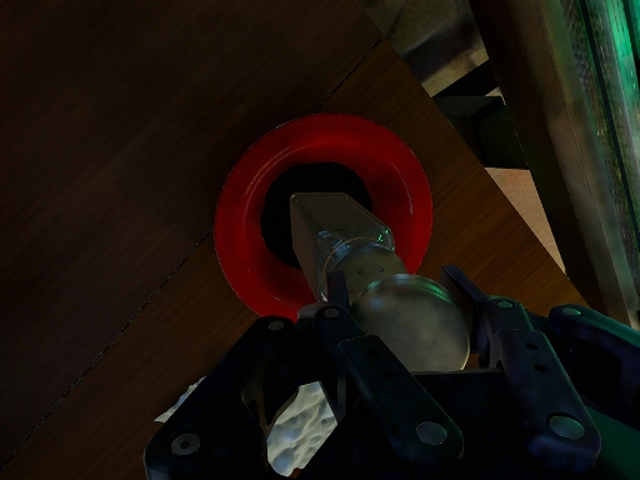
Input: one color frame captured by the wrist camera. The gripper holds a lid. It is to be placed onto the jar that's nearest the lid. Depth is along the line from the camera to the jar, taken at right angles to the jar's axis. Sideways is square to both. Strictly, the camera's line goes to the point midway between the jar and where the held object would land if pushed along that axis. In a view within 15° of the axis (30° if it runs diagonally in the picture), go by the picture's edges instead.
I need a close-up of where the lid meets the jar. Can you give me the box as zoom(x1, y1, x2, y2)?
zoom(260, 180, 490, 410)
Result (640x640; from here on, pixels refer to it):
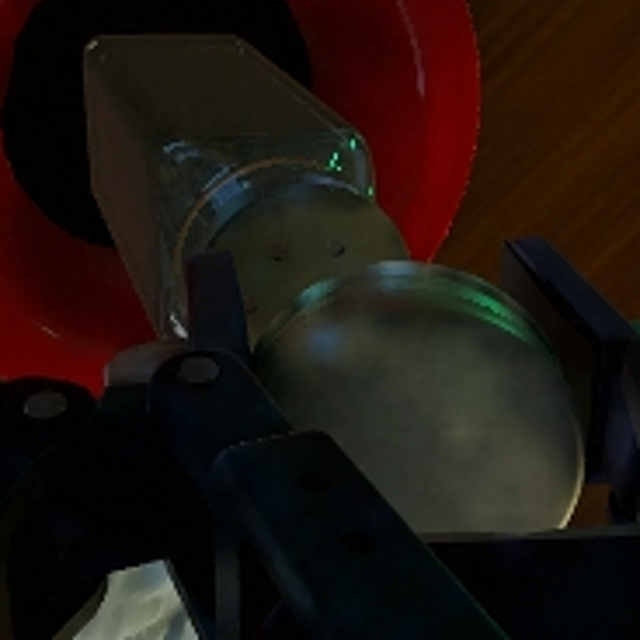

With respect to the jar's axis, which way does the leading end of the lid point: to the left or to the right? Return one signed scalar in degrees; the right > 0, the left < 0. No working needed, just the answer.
+11.3

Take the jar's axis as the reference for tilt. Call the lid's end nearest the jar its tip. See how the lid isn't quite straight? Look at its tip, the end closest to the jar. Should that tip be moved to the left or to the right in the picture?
Left
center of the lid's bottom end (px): (402, 413)
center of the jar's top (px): (307, 301)
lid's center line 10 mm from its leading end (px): (419, 455)
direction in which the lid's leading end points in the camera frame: [0.00, -0.32, 0.95]
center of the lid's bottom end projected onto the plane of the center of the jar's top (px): (305, 302)
